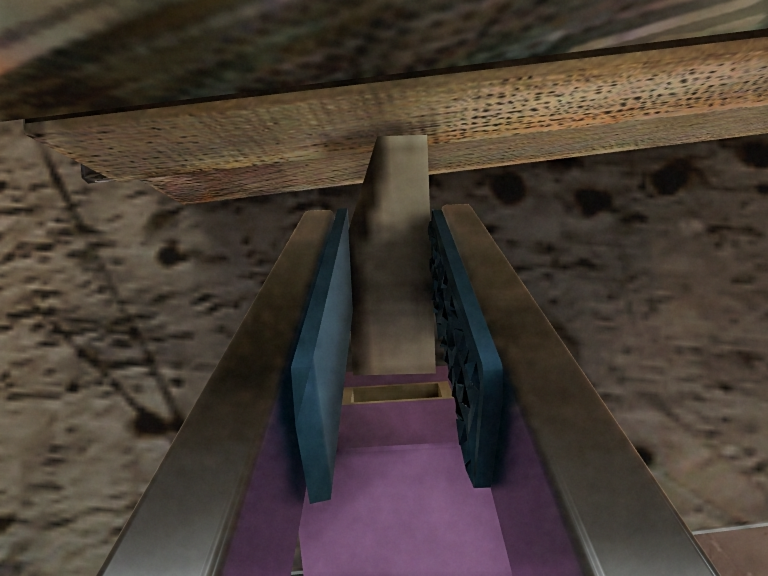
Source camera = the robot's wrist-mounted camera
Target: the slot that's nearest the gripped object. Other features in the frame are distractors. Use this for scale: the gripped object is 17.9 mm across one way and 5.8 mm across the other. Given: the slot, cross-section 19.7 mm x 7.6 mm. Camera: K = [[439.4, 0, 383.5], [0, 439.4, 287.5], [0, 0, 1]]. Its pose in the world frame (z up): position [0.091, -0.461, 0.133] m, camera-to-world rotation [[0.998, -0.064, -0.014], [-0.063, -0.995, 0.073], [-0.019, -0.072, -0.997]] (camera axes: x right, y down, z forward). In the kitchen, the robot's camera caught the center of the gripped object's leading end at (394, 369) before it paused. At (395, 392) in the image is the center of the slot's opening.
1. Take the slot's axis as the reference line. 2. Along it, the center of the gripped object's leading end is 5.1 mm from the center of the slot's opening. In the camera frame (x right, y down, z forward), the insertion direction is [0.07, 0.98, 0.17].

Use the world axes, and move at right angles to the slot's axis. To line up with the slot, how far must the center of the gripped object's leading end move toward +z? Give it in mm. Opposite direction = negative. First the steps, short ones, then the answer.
Move to the right ≈ 0.0 mm, along [1.00, 0.00, 0.00]
Move further from the camera ≈ -0.7 mm, along [0.00, 0.24, -0.97]
z: 0.0 × 0.0 + -0.7 × -0.97 = 0.7 mm
So: 0.7

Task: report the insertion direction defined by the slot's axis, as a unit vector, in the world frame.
[0.00, -0.97, -0.24]

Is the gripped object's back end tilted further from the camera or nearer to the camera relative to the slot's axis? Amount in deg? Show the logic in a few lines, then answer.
If it were straight, the gripped object would be seen about 69° from end-on
It's seen about 69° from end-on
Its back end leans 69 - 69 = 0°
So: 0°

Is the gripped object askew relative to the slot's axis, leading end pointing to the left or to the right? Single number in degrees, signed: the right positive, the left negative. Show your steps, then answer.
Leading end at (394, 369)
30 mm back along its center line: (388, 234)
If it were straight, that would be at (385, 234)
The difference has a component of 3.0 px to the right
At about 4.75 px/mm, that's 3.0 / 4.75 = 0.6 mm
Its back end leans asin(0.6 / 30) = 1° that way, so its leading end points to the left
So: -1

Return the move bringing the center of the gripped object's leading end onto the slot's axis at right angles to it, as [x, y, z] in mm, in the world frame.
[0.0, -0.2, 0.7]

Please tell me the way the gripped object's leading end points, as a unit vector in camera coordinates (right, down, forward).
[0.04, 0.98, 0.18]

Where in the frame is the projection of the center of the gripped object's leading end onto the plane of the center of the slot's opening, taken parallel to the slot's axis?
(395, 391)

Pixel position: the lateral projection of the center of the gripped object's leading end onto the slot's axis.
(394, 371)
